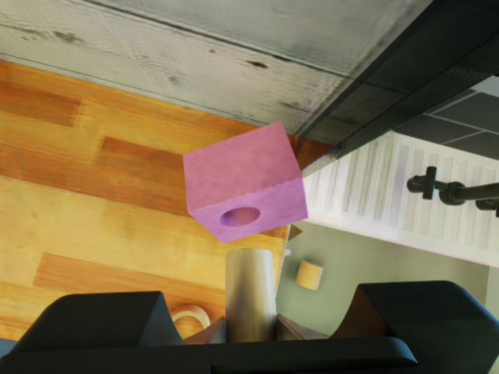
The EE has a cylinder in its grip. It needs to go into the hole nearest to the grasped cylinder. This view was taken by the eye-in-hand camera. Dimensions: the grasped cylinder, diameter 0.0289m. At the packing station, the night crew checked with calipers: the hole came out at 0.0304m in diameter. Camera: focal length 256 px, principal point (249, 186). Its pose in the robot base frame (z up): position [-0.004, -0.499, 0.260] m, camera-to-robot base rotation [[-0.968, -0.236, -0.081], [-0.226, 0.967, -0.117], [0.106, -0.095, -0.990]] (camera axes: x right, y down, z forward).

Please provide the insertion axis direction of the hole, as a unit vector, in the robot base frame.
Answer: [0.35, -0.81, -0.47]
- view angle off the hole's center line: 64 degrees

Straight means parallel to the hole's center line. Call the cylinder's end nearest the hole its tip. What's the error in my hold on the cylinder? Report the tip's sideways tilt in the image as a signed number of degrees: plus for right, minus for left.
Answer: 10°

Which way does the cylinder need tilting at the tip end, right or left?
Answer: Left
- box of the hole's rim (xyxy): [219, 206, 260, 226]

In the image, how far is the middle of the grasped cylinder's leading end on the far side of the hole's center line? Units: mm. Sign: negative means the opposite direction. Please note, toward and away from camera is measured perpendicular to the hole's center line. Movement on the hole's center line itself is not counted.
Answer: -11.9

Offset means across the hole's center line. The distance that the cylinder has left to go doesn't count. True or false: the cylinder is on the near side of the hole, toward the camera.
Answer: True
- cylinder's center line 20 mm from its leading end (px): (249, 287)

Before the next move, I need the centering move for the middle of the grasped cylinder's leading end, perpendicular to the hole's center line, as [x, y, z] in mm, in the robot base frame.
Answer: [-2.2, 5.1, -10.6]
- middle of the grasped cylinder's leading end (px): (248, 253)

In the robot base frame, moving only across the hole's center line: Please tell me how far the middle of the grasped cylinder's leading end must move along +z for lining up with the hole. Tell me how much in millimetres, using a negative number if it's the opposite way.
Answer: -10.6
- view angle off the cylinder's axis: 78 degrees
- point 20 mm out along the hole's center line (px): (245, 243)
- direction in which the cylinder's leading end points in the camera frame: [-0.04, -0.90, 0.44]
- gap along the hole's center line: 31.2 mm
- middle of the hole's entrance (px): (240, 217)

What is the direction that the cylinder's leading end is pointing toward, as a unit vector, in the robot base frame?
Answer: [0.21, -0.91, -0.35]

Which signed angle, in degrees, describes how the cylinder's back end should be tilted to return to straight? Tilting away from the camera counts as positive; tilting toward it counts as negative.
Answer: -6°

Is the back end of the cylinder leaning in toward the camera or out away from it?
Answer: away
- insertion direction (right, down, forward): [-0.20, -0.82, 0.53]
